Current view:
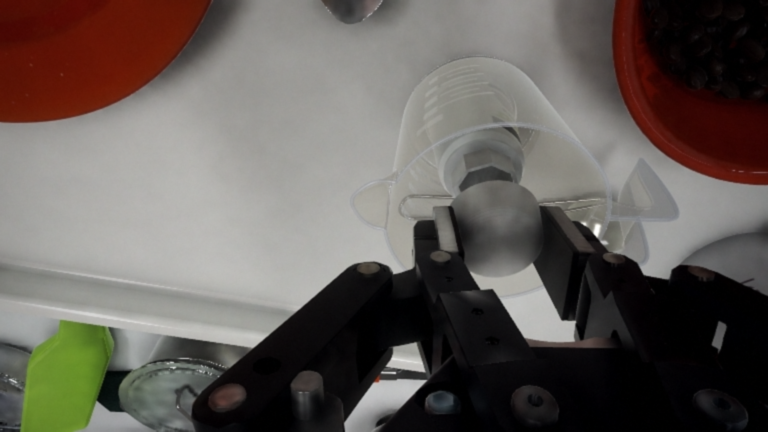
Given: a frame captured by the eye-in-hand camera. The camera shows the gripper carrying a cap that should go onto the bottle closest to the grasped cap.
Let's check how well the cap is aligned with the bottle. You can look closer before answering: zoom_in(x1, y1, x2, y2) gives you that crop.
zoom_in(400, 120, 590, 310)
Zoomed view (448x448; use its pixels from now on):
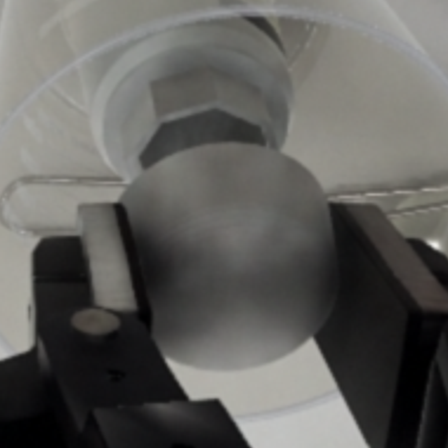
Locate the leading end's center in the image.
[217, 234]
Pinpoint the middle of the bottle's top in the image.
[204, 167]
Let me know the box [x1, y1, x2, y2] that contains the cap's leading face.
[106, 142, 330, 317]
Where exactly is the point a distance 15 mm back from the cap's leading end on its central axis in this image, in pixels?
[233, 302]
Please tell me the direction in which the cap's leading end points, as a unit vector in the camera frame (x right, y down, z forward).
[0.03, -0.61, 0.79]
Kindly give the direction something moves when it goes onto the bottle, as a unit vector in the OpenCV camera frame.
[0.03, -0.61, 0.79]
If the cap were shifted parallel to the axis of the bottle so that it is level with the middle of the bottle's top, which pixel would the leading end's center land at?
[194, 135]
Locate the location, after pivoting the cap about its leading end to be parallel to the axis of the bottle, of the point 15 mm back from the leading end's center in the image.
[232, 303]
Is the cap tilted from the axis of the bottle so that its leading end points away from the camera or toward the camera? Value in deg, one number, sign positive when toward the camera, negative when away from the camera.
-0.1
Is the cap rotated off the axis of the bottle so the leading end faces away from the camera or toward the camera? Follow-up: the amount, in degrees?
Away, 0.1°
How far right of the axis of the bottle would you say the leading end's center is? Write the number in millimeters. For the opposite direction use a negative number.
-0.3
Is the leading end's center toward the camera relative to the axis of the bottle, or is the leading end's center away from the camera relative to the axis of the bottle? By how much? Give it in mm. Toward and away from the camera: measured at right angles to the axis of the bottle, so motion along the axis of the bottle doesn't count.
Toward, 6.8 mm
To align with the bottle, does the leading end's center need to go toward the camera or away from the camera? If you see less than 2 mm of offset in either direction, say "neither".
Away
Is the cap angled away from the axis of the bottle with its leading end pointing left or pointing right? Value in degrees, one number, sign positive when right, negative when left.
-0.5
